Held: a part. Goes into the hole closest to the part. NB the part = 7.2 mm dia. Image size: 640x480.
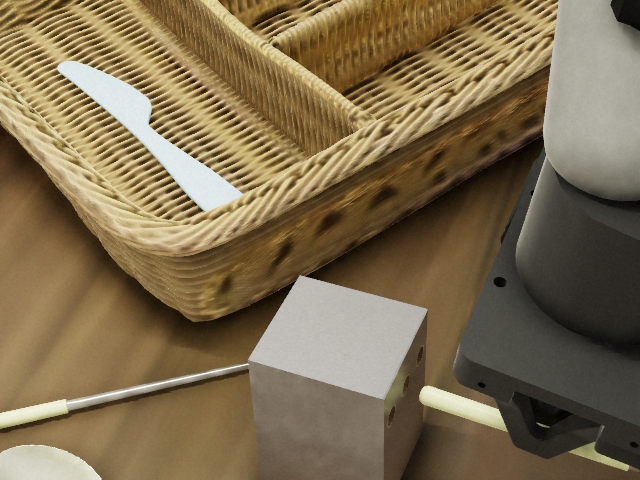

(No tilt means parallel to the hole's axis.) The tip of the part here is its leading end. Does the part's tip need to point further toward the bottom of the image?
Yes

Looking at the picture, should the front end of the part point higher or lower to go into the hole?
lower

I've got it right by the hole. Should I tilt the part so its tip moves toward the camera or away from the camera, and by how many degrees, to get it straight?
Tip away from the camera, 3.2°

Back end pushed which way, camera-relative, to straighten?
Toward the camera.

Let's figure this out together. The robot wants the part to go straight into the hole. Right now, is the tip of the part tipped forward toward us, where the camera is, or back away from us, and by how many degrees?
Forward toward us, 3.2 degrees.

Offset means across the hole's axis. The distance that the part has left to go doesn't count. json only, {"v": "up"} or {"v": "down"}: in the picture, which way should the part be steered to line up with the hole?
{"v": "up"}
